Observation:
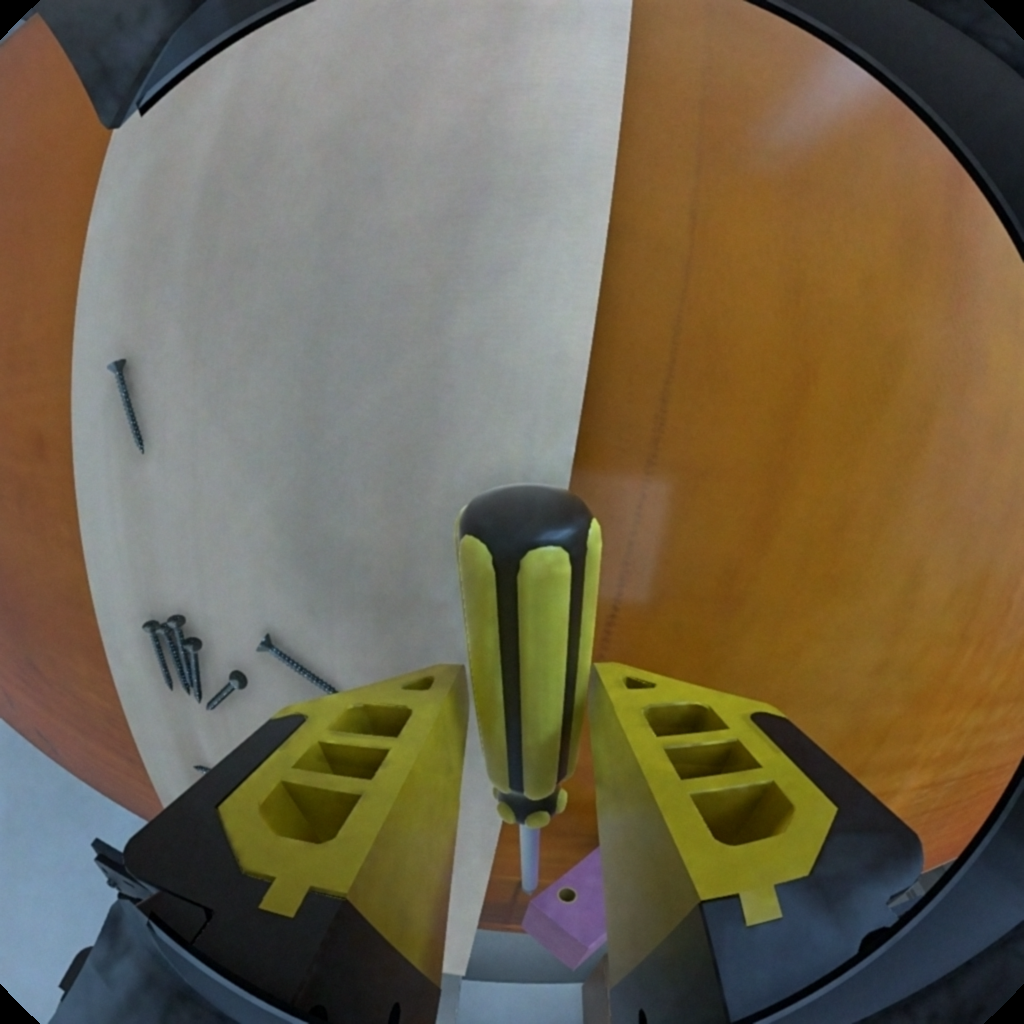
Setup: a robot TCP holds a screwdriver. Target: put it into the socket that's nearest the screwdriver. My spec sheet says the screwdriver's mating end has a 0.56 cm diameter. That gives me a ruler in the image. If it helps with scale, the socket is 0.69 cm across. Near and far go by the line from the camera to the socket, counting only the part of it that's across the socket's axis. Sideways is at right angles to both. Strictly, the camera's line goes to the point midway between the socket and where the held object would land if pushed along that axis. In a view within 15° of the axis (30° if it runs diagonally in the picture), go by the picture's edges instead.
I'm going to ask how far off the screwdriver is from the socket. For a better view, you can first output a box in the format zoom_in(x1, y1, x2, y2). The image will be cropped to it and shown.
zoom_in(460, 800, 620, 960)
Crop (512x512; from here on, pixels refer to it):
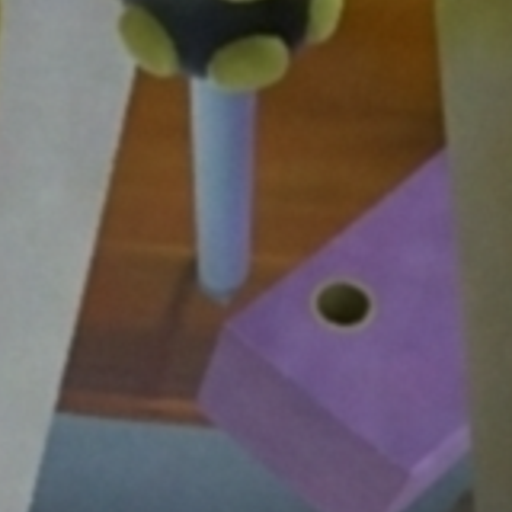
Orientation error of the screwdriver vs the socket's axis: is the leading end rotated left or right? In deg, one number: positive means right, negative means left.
4
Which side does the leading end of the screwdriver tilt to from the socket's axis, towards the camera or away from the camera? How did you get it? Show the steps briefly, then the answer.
Leading end at [223, 300]
50 mm back along its center line: [223, 151]
If it were straight, that would be at [297, 73]
The difference has a component of 88.4 px towards the camera
At about 7.74 px/mm, that's 88.4 / 7.74 = 11.4 mm
Its rear end leans asin(11.4 / 50) = 13° that way, so its leading end points away from the camera
Answer: away
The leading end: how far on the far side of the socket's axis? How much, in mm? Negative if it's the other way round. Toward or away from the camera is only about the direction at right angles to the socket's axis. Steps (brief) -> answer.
Leading end at [223, 300], socket at [343, 304]
Gap along the axis ≈ 4.5 mm
Pushed straight in, it lands at [217, 316]
Its miss has a component of 48.6 px towards the camera
Scale that way ≈ 6.42 px/mm
Offset = 48.6 / 6.42 = 7.6 mm
Answer: -7.6
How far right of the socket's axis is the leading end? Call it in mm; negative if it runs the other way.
-14.1
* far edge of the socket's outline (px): [350, 284]
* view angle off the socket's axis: 31 degrees
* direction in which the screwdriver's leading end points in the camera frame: [0.03, 0.89, 0.45]
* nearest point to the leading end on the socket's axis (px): [350, 288]
